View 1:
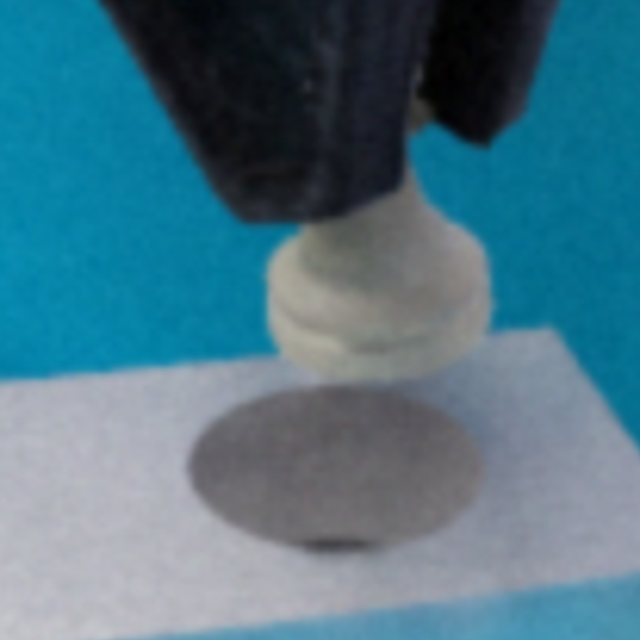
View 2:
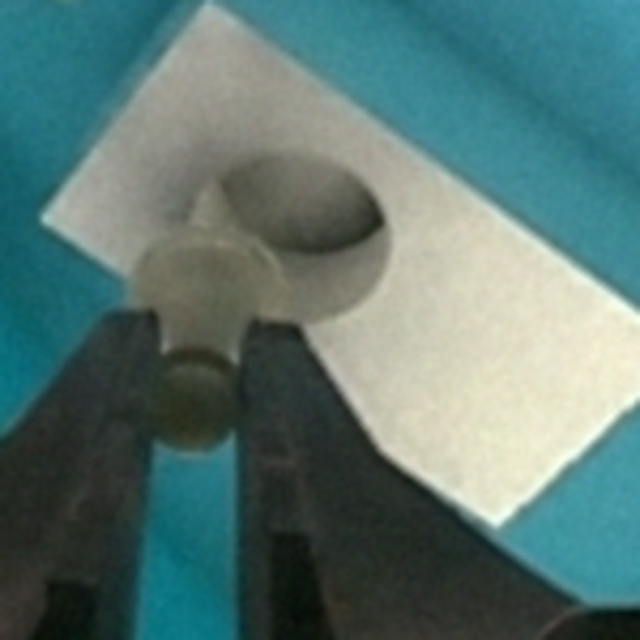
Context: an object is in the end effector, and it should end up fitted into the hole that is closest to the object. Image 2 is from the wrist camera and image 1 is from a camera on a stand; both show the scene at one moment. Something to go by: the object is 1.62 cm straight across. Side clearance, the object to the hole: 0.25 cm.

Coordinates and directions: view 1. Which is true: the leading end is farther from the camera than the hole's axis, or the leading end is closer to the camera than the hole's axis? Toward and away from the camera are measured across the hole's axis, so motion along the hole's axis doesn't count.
Farther
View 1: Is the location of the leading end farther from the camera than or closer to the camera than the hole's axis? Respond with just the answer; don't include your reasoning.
Farther
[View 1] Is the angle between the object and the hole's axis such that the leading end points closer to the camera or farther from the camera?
Farther
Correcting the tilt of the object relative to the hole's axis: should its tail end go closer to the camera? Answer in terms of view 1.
No
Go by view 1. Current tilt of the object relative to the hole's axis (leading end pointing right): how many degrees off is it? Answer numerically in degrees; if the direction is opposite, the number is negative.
5
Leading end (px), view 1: (380, 320)
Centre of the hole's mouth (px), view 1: (336, 462)
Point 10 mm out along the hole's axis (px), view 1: (339, 339)
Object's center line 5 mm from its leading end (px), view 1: (376, 261)
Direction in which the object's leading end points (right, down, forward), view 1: [0.15, 0.85, 0.51]
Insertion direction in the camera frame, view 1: [0.06, 0.88, 0.46]
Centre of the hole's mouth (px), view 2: (290, 238)
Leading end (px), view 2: (208, 290)
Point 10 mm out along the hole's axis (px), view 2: (275, 288)
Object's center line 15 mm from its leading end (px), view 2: (196, 376)
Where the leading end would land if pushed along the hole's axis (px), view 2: (222, 252)
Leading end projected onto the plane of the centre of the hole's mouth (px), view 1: (377, 410)
